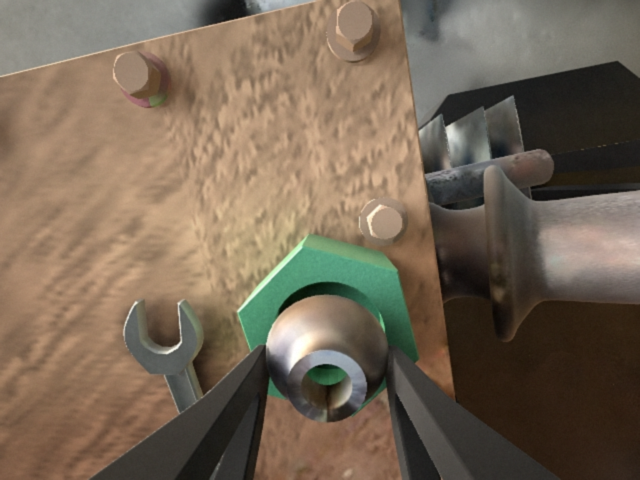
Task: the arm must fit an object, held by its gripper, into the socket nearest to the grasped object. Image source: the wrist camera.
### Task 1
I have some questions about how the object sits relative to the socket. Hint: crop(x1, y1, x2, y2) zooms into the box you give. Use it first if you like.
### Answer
crop(250, 250, 440, 440)
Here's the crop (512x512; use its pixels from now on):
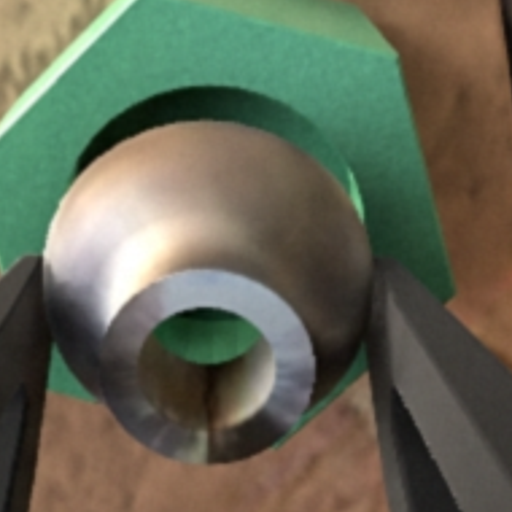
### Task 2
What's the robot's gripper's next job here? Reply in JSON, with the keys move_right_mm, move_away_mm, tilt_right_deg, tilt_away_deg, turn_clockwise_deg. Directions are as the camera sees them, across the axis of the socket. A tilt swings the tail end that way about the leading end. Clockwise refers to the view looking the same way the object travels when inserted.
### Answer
{"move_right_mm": 0.3, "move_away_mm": 0.6, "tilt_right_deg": -1, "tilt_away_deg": -1, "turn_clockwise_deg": 0}
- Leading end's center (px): [207, 267]
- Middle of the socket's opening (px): [210, 231]
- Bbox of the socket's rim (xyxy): [61, 85, 363, 368]
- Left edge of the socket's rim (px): [59, 224]
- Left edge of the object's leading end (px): [49, 260]
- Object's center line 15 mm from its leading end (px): [206, 338]
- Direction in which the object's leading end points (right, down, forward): [0.03, -0.17, 0.98]
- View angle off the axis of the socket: 27 degrees
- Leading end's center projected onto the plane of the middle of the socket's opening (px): [208, 228]
